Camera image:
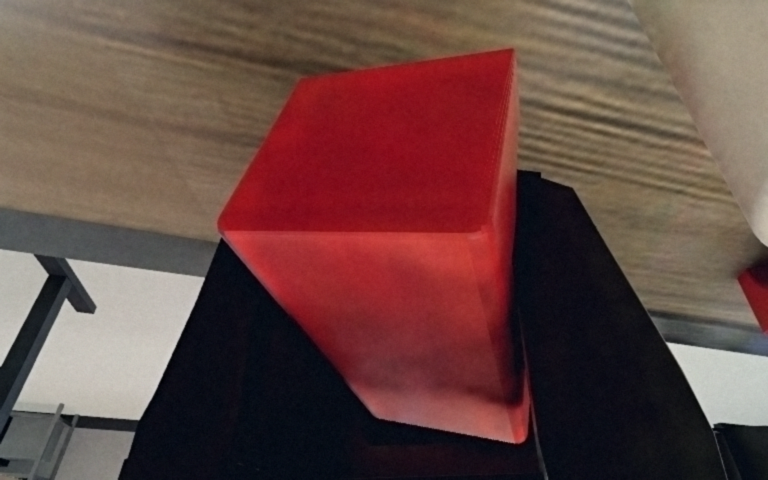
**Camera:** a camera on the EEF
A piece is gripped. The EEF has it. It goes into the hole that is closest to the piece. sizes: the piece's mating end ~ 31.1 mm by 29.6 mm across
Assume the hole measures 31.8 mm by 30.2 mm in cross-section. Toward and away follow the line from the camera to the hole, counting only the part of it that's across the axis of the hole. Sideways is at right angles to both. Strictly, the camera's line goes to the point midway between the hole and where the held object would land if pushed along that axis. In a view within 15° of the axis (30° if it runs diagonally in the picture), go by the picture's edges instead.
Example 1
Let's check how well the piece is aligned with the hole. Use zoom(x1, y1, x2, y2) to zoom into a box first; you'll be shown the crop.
zoom(308, 20, 768, 480)
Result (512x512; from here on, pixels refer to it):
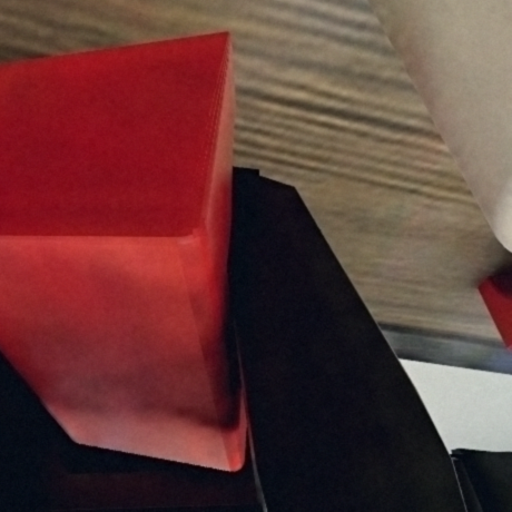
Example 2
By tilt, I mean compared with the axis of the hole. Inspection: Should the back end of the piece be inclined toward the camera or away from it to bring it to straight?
The back end should be inclined 5° toward the camera.
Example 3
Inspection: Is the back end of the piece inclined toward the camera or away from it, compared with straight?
The back end is inclined 5° away from the camera.
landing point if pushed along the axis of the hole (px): [165, 382]
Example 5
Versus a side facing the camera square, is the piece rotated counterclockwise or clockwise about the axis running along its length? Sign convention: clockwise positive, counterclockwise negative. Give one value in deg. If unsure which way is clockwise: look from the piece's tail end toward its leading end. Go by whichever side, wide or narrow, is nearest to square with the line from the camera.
29
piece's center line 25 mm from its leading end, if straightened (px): [137, 325]
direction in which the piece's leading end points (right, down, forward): [0.29, 0.62, 0.73]
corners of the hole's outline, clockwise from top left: [64, 325], [211, 307], [235, 467], [58, 474]
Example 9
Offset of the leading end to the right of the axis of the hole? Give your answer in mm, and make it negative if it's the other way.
5.0
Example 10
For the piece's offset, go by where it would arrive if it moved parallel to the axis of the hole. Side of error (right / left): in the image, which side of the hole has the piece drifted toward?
Right
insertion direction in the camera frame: [0.29, 0.54, 0.79]
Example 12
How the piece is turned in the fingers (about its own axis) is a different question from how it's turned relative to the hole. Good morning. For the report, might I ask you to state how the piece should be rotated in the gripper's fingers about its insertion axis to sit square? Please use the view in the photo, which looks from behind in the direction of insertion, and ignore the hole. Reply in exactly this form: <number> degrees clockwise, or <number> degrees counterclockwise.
13 degrees counterclockwise
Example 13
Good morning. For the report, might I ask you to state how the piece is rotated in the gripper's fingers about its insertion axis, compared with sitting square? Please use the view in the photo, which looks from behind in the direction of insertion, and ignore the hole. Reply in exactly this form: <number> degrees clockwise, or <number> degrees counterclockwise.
13 degrees clockwise
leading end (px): [164, 379]
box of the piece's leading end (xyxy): [69, 308, 253, 475]
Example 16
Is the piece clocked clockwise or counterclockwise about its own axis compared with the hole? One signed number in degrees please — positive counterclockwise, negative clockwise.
-13
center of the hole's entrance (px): [138, 387]
